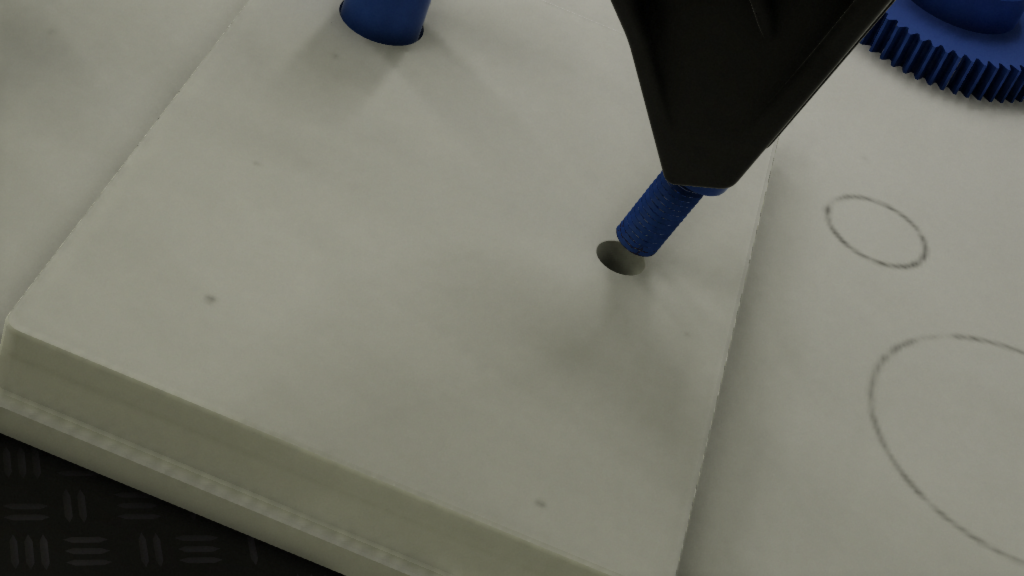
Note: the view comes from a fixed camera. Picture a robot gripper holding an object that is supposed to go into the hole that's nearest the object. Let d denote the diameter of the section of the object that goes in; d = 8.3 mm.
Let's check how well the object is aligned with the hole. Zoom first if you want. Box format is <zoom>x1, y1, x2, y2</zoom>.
<zoom>550, 150, 700, 300</zoom>
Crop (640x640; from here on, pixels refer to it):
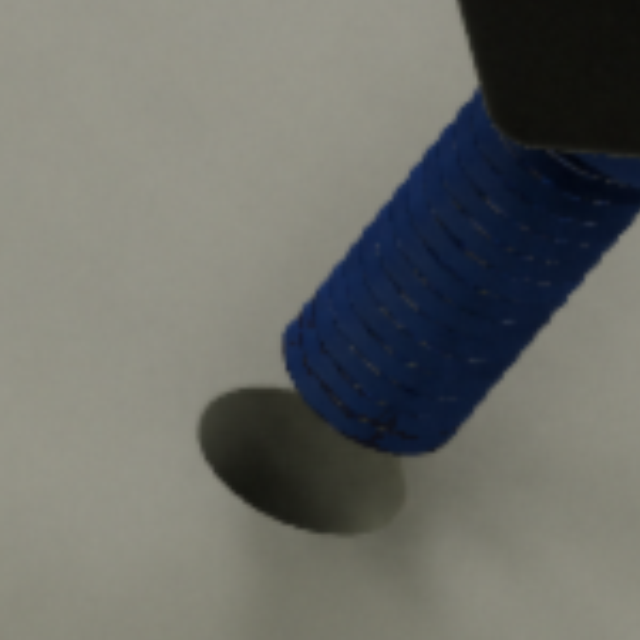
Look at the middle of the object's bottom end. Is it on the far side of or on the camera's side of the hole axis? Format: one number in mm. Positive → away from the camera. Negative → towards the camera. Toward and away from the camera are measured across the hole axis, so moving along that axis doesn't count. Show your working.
Leading end at (368,383), hole at (303,458)
Gap along the axis ≈ 3.9 mm
Pushed straight in, it lands at (336,452)
Its miss has a component of 19.3 px away from the camera
Scale that way ≈ 13.87 px/mm
Offset = 19.3 / 13.87 = 1.4 mm
Answer: 1.4
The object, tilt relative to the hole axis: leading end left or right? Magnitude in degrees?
11° left
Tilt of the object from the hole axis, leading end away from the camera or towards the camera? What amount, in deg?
4° away
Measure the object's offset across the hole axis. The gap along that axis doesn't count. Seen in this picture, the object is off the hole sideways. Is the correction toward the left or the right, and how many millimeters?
Toward the left, 1.1 mm
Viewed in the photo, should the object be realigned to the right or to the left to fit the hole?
Left
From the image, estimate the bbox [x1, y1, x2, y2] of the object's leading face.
[282, 305, 454, 461]
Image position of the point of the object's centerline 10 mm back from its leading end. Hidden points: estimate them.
(492,232)
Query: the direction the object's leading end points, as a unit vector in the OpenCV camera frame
[-0.46, 0.59, 0.66]
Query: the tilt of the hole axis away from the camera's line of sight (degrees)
55
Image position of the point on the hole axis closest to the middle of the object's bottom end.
(335,389)
